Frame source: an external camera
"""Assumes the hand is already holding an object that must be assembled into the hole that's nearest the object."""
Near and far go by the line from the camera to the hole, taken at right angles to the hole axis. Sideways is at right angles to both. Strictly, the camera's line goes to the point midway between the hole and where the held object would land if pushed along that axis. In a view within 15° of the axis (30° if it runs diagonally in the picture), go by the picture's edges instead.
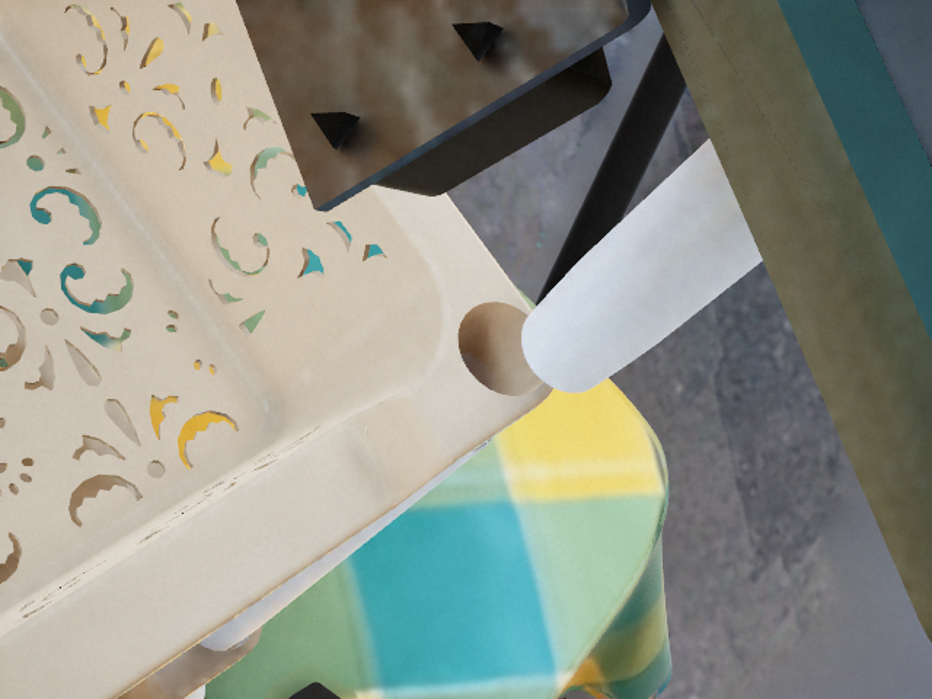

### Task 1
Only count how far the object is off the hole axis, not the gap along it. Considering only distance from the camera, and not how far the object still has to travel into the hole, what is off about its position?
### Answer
It is too far from the camera

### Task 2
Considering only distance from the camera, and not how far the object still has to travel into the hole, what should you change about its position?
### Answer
Move it closer to the camera
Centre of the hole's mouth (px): (504, 348)
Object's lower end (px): (563, 349)
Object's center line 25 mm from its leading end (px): (643, 280)
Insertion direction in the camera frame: [-0.44, 0.41, 0.80]
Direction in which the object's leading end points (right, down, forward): [-0.43, 0.40, 0.81]

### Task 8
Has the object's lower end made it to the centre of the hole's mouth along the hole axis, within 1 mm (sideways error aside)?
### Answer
No
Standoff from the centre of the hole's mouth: 8.0 mm
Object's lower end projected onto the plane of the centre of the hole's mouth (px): (539, 369)
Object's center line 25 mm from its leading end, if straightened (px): (645, 279)
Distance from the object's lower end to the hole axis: 6.7 mm
